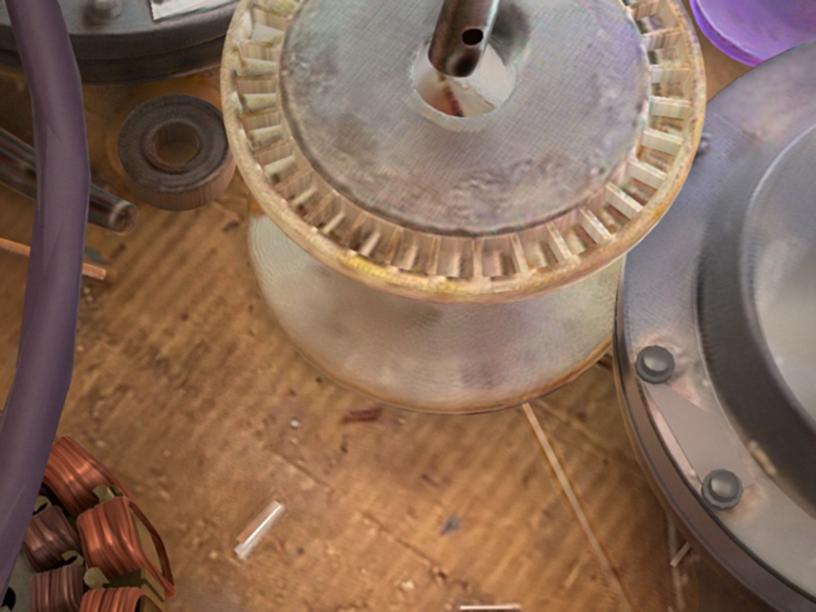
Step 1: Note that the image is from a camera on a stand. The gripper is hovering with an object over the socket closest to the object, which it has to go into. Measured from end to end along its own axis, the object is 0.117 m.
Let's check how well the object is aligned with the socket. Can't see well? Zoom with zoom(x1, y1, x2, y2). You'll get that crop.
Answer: zoom(330, 0, 560, 230)
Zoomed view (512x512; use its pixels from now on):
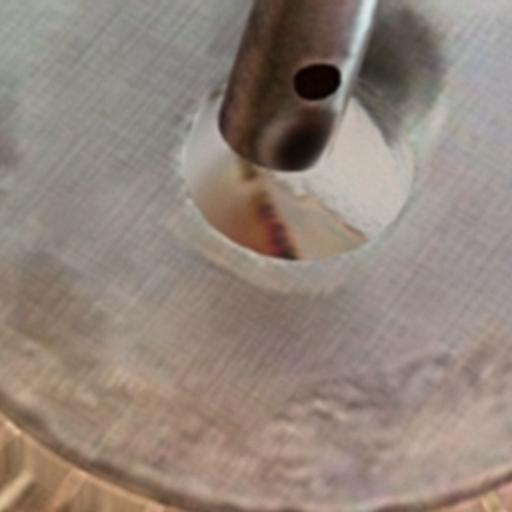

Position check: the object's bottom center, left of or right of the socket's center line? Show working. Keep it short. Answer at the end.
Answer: Bottom at [274, 133], socket at [298, 161]
Gap along the axis ≈ 5.5 mm
Pushed straight in, it lands at [272, 159]
Its miss has a component of 25.3 px left
Scale that way ≈ 8.51 px/mm
Offset = 25.3 / 8.51 = 3.0 mm
Answer: left

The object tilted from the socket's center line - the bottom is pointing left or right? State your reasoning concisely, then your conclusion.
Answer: Bottom at [274, 133]
10 mm back along its center line: [295, 67]
If it were straight, that would be at [278, 83]
The difference has a component of 15.3 px right
At about 8.78 px/mm, that's 15.3 / 8.78 = 1.7 mm
Its tail end leans asin(1.7 / 10) = 10° that way, so its bottom points left
Answer: left

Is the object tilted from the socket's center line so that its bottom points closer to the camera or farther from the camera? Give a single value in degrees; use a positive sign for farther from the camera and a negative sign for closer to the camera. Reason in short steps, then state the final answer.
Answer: If it were straight, the object would be seen about 34° from end-on
It's seen about 51° from end-on
Its tail end leans 51 - 34 = 17° farther from the camera, so its bottom points closer to the camera
Answer: -17

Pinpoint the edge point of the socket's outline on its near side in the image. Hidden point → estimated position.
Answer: [289, 260]

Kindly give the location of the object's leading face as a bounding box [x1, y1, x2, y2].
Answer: [216, 92, 333, 174]

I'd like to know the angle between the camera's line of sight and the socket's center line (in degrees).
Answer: 33

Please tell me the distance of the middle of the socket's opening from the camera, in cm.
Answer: 44.0 cm
